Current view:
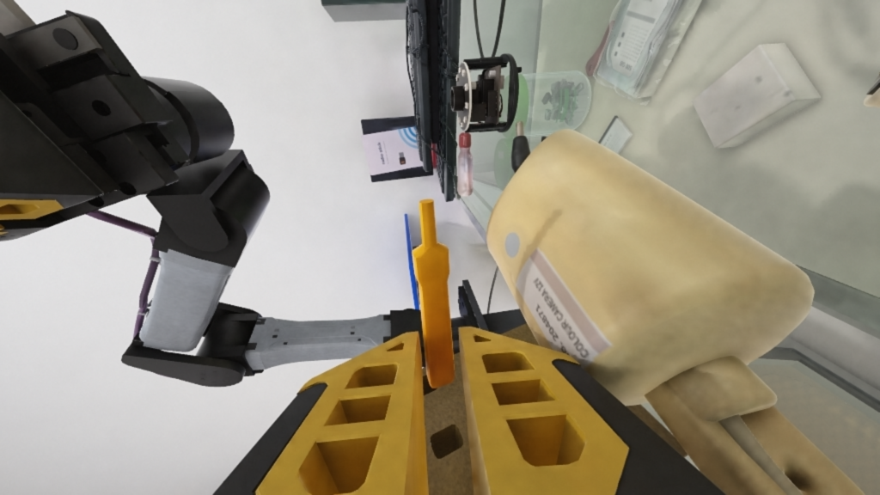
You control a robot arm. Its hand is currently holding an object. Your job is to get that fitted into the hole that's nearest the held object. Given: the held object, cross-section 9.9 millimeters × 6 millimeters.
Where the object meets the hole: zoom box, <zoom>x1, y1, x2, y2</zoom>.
<zoom>350, 265, 580, 495</zoom>
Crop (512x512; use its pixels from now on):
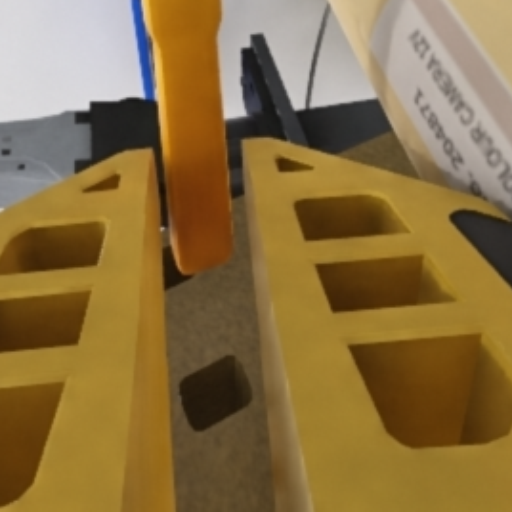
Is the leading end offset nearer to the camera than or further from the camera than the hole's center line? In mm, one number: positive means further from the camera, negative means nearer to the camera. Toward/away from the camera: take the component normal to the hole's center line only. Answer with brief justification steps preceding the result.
Leading end at (203, 255), hole at (215, 391)
Gap along the axis ≈ 34.5 mm
Pushed straight in, it lands at (212, 354)
Its miss has a component of 37.3 px further from the camera
Scale that way ≈ 5.85 px/mm
Offset = 37.3 / 5.85 = 6.4 mm
Final answer: 6.4
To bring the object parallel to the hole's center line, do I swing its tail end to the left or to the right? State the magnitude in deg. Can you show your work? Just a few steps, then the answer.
Leading end at (203, 255)
30 mm back along its center line: (191, 123)
If it were straight, that would be at (192, 132)
The difference has a component of 0.2 px to the left
At about 7.21 px/mm, that's 0.2 / 7.21 = 0.0 mm
Its tail end leans asin(0.0 / 30) = 0° that way
Final answer: 0 degrees
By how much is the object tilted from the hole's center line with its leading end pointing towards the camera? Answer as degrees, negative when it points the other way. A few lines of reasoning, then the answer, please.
If it were straight, the object would be seen about 31° from end-on
It's seen about 34° from end-on
Its tail end leans 34 - 31 = 3° further from the camera, so its leading end points nearer to the camera
Final answer: 3
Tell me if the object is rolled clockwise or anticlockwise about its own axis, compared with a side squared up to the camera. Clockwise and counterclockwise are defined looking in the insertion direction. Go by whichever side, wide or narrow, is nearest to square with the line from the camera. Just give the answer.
Anticlockwise
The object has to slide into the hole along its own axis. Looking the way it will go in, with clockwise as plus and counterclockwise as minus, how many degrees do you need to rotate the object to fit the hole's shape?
-7°
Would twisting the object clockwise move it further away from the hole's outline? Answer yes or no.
Yes
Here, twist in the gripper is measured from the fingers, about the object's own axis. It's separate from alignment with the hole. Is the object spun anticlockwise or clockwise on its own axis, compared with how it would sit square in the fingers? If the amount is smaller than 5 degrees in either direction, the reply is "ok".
Anticlockwise
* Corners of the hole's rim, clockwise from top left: (173, 383), (235, 350), (258, 400), (193, 436)
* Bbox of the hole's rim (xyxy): [173, 350, 258, 436]
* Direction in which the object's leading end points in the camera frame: [0.06, 0.86, 0.50]
